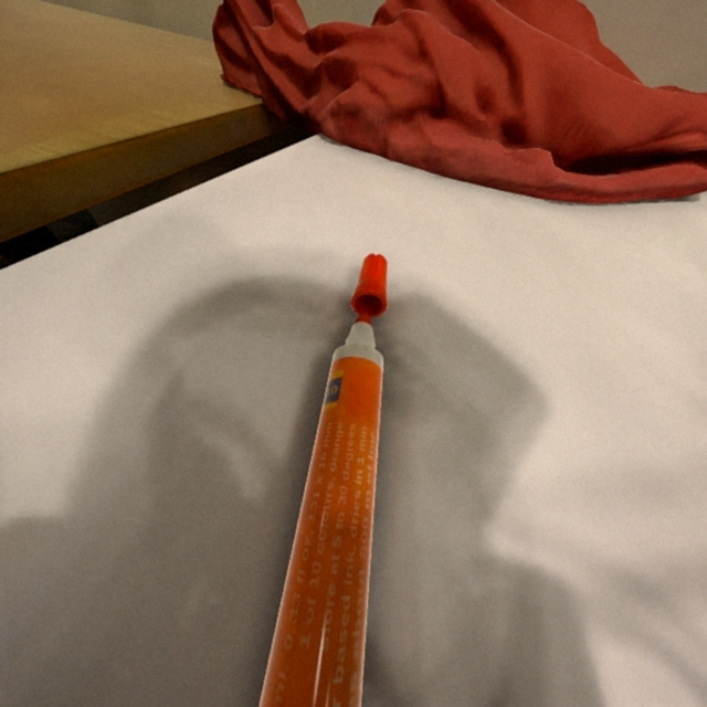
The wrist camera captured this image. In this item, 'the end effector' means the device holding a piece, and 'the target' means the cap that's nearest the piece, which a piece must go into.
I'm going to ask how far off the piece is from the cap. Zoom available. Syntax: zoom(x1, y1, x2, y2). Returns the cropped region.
zoom(310, 270, 440, 400)
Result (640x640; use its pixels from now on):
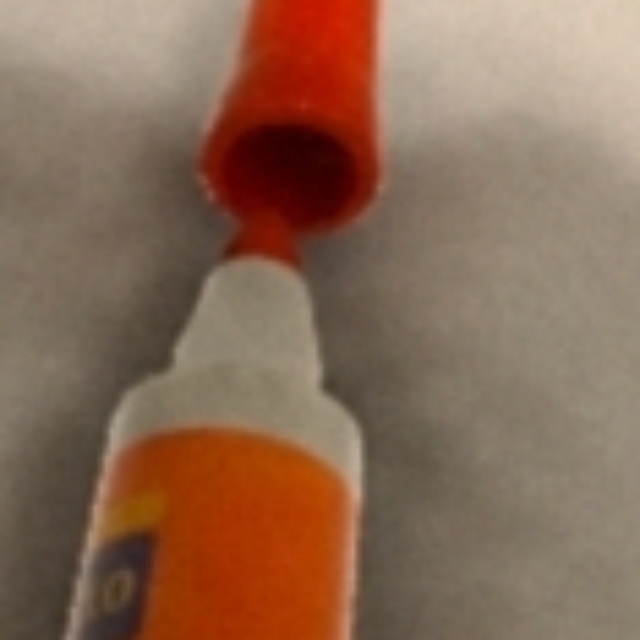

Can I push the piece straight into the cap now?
Yes. It's lined up and straight, so guide it straight in.
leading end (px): [269, 210]
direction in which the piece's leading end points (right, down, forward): [0.12, -0.80, 0.59]
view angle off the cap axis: 44 degrees

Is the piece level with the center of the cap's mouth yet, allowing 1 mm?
no
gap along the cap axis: 5.5 mm
